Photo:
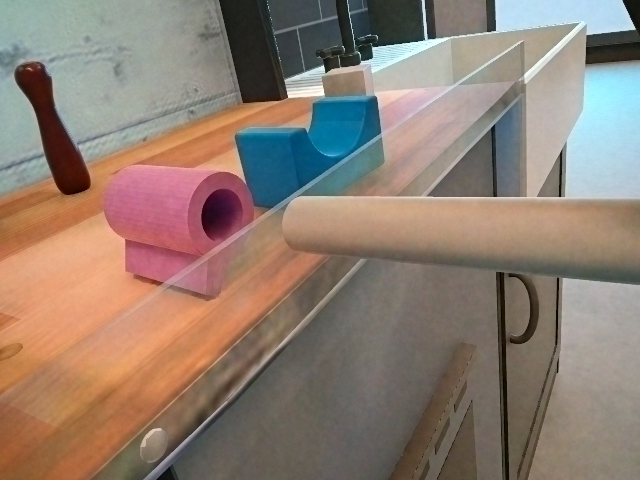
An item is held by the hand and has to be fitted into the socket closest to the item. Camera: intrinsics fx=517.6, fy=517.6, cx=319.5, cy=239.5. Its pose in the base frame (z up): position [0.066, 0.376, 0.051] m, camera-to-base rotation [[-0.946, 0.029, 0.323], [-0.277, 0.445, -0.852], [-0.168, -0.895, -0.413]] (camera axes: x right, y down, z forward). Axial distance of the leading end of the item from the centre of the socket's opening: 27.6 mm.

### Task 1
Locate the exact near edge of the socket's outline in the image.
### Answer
(201, 212)

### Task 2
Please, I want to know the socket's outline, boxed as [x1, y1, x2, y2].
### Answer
[201, 188, 242, 242]

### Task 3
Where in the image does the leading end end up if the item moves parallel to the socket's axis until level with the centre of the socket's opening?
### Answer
(229, 214)

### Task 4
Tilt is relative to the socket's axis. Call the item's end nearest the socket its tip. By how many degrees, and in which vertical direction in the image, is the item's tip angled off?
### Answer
4.0° down

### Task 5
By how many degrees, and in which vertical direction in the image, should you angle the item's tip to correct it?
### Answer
4.0° up

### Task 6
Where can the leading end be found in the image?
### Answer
(300, 224)

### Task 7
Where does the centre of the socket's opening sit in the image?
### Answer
(222, 215)

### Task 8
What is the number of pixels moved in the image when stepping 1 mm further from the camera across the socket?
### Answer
2.6

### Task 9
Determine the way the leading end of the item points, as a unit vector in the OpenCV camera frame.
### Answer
[-0.78, -0.06, 0.63]

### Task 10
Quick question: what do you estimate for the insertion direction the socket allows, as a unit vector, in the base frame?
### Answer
[0.94, -0.35, 0.00]

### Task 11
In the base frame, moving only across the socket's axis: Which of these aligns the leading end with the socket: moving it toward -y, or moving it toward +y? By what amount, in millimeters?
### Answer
+y, 2.3 mm

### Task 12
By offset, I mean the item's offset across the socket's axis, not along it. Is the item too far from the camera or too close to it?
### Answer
Too far from the camera, by 2.5 mm.

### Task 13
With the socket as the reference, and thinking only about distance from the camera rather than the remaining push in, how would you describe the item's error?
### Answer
Further from the camera than the target

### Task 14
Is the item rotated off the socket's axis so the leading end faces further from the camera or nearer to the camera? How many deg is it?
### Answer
Further, 2.1°

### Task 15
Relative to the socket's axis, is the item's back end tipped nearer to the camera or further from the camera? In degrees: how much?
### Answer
Nearer, 2.1°

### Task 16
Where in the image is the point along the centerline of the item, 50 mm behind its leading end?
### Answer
(483, 233)

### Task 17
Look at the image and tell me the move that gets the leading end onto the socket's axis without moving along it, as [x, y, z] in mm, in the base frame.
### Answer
[0.9, 2.3, 0.6]

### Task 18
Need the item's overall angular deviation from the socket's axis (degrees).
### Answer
4.5°
